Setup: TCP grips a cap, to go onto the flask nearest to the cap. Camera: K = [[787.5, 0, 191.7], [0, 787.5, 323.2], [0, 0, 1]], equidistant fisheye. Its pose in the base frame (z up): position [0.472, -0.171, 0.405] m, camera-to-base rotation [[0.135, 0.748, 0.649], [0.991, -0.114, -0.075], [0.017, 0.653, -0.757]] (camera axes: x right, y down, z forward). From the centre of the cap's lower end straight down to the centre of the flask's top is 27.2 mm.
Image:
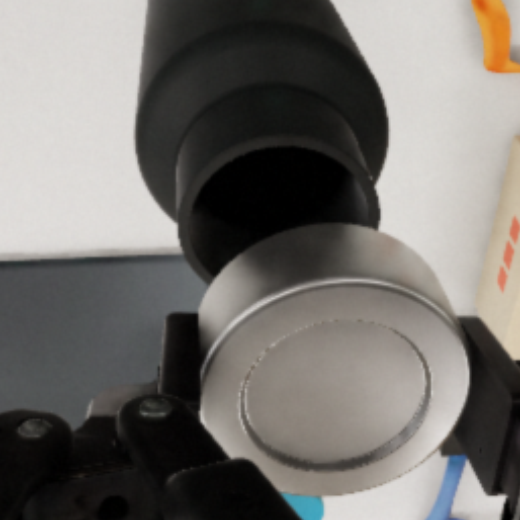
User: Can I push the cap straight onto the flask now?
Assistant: Not yet. Swing the cap's rear end 7 degrees away from the viewer, pivoting on its leading end. Shift the cap 5 mm to the left and 12 mm toward the viewer. Then guide it straight on.

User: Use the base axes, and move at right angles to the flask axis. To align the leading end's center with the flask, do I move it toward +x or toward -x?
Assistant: -x

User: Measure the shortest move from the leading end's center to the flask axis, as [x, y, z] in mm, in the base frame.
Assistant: [-11.6, -5.8, 0.0]

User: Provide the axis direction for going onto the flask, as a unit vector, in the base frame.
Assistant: [0.00, 0.00, -1.00]

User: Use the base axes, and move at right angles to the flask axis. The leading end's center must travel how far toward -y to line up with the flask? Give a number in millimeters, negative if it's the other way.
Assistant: +6

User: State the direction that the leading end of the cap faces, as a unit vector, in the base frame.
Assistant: [0.12, 0.00, -0.99]

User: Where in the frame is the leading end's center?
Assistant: (322, 337)

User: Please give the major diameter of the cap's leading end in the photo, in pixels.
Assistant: 256 px

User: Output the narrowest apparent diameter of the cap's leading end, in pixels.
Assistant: 208 px

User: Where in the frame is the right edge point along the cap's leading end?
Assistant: (447, 311)

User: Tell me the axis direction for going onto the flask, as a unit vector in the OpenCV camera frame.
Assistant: [-0.02, -0.65, 0.76]

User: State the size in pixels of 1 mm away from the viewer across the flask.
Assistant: 3.5

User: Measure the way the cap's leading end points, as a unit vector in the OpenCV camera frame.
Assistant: [0.00, -0.56, 0.83]

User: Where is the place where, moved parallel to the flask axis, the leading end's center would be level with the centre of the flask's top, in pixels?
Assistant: (306, 263)
